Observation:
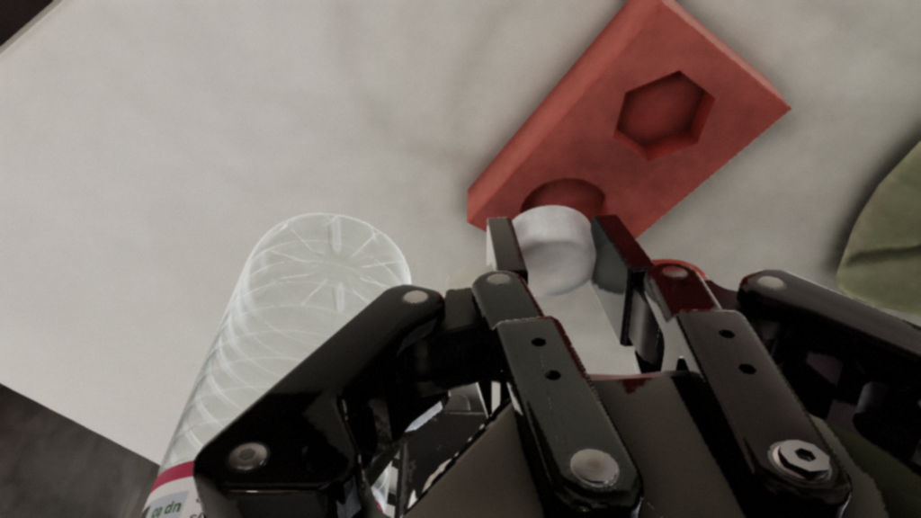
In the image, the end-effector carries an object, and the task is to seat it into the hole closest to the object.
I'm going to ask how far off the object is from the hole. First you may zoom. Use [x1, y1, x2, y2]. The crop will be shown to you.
[470, 120, 690, 340]
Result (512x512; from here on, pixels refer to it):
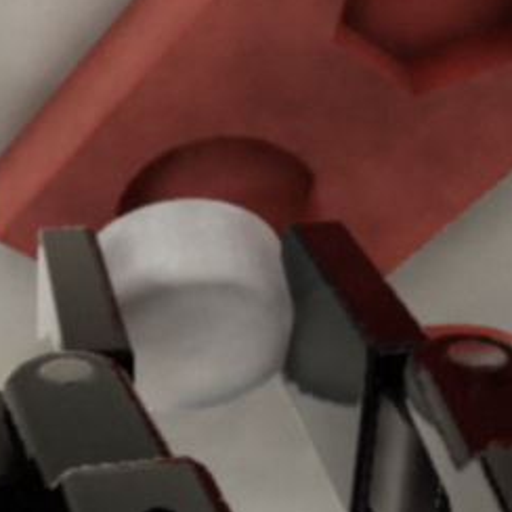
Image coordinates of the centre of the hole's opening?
(217, 220)
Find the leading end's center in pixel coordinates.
(178, 276)
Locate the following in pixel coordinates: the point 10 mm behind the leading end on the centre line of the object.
(187, 332)
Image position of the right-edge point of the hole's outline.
(323, 203)
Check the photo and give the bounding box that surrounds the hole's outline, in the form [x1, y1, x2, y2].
[114, 136, 323, 295]
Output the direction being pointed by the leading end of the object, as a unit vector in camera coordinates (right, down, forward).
[-0.01, -0.74, 0.67]
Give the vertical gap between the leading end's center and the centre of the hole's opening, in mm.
15.3
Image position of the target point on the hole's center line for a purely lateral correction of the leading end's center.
(229, 293)
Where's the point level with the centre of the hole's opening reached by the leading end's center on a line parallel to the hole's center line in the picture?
(169, 203)
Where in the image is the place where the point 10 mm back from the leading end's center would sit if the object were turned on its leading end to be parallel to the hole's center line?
(185, 329)
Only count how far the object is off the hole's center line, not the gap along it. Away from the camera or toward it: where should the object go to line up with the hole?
Away from it
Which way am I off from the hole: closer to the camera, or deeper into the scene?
Closer to the camera.
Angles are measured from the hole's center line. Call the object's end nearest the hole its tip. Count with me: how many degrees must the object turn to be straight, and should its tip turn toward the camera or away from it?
4 degrees, away from the camera.
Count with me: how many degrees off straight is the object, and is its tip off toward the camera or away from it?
4 degrees, toward the camera.
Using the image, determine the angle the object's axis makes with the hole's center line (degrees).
4
